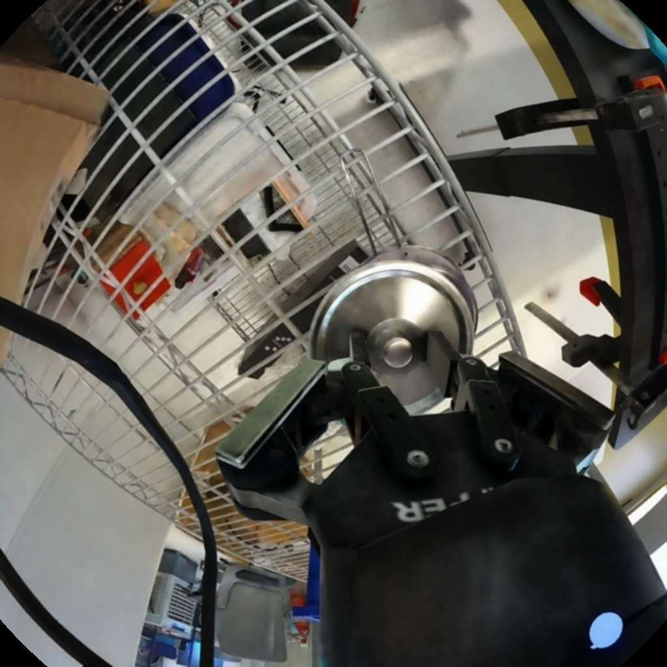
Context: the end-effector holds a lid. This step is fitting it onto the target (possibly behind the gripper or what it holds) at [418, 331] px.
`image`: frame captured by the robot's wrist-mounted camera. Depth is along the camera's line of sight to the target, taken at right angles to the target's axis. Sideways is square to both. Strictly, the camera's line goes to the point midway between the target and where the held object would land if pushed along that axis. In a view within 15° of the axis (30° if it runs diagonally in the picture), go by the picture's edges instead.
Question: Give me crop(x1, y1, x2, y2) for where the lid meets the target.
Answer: crop(160, 180, 520, 540)
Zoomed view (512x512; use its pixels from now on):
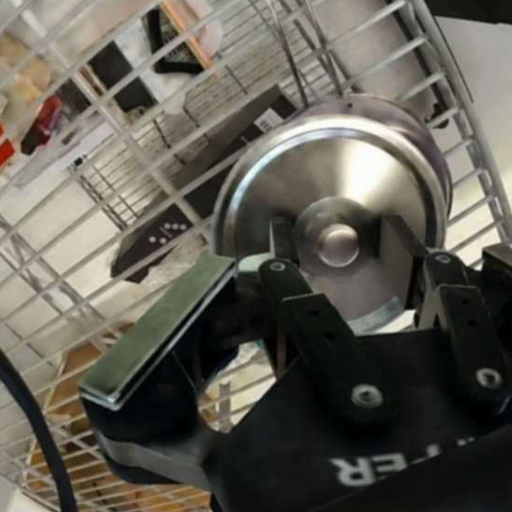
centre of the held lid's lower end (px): (333, 236)
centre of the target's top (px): (367, 215)
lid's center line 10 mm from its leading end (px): (337, 244)
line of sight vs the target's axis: 33°
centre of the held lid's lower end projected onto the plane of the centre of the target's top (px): (327, 221)
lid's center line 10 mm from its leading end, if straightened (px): (338, 249)

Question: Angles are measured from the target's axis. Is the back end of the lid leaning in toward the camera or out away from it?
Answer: toward

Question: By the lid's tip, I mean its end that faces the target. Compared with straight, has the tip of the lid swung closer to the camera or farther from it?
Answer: farther
